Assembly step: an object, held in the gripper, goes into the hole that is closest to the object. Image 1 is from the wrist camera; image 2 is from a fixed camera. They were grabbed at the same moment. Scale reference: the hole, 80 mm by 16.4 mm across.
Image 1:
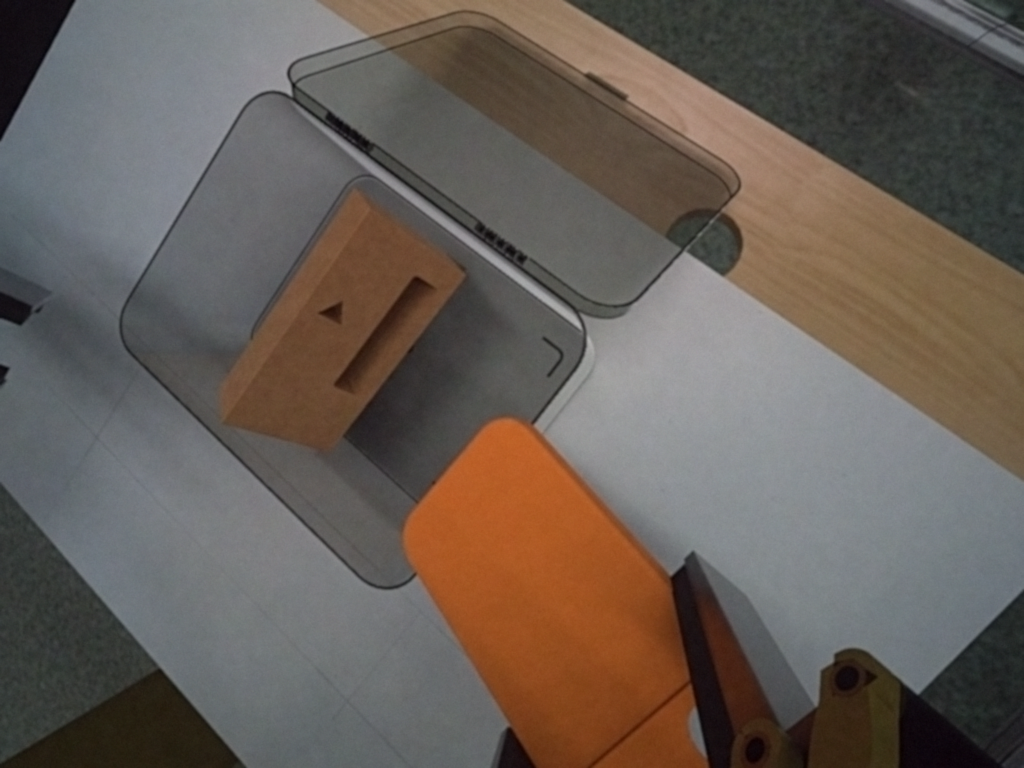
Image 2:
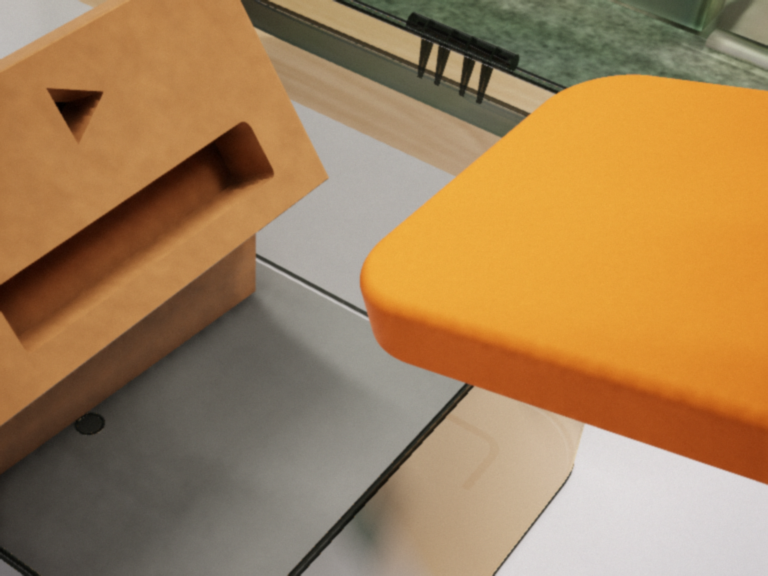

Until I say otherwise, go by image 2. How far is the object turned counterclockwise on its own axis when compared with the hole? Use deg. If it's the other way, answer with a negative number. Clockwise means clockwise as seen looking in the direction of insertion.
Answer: 1
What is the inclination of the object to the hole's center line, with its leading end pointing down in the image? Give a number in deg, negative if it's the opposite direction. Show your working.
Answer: Leading end at (470, 191)
50 mm back along its center line: (743, 250)
If it were straight, that would be at (723, 162)
The difference has a component of 91.8 px down in the image
At about 7.02 px/mm, that's 91.8 / 7.02 = 13.1 mm
Its back end leans asin(13.1 / 50) = 15° that way, so its leading end points up in the image
Answer: -15
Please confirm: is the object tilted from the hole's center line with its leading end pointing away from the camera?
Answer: no
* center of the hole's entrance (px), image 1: (384, 338)
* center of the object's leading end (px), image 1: (452, 470)
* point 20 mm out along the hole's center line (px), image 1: (394, 357)
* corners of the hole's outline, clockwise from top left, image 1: (415, 274), (438, 289), (356, 395), (332, 386)
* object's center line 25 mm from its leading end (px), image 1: (487, 518)
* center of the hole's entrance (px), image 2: (144, 228)
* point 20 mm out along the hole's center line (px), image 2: (191, 223)
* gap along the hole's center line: 106.8 mm
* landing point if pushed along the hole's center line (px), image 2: (146, 228)
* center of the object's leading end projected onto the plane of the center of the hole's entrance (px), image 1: (385, 337)
